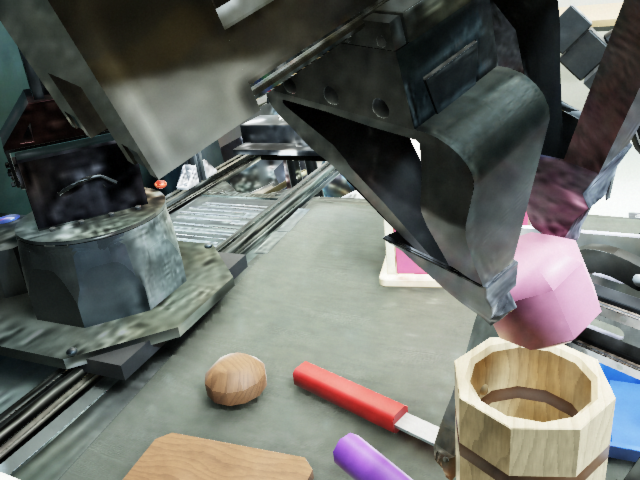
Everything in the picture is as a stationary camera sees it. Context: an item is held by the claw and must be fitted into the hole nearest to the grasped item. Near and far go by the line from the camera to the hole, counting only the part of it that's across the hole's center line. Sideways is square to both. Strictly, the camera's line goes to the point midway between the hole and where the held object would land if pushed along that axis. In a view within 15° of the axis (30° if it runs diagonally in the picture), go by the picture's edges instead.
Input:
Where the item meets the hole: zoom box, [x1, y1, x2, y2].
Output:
[350, 190, 640, 480]
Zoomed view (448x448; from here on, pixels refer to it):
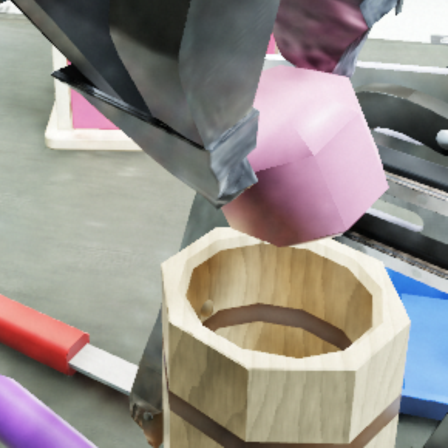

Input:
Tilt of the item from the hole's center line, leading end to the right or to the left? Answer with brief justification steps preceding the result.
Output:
Leading end at [312, 207]
20 mm back along its center line: [273, 121]
If it were straight, that would be at [318, 109]
The difference has a component of 44.4 px to the left
At about 6.22 px/mm, that's 44.4 / 6.22 = 7.1 mm
Its upper end leans asin(7.1 / 20) = 21° that way, so its leading end points to the right
Answer: right

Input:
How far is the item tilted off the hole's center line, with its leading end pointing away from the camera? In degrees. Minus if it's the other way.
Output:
8

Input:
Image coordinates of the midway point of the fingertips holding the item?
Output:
[276, 133]

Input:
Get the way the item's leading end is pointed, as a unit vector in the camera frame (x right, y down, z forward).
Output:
[0.48, 0.80, 0.37]

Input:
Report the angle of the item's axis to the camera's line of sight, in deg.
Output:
52°

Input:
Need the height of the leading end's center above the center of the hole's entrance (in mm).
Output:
18.4 mm

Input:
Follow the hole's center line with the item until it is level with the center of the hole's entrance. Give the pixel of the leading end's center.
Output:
[306, 290]

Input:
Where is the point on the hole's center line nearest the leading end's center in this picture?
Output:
[282, 208]
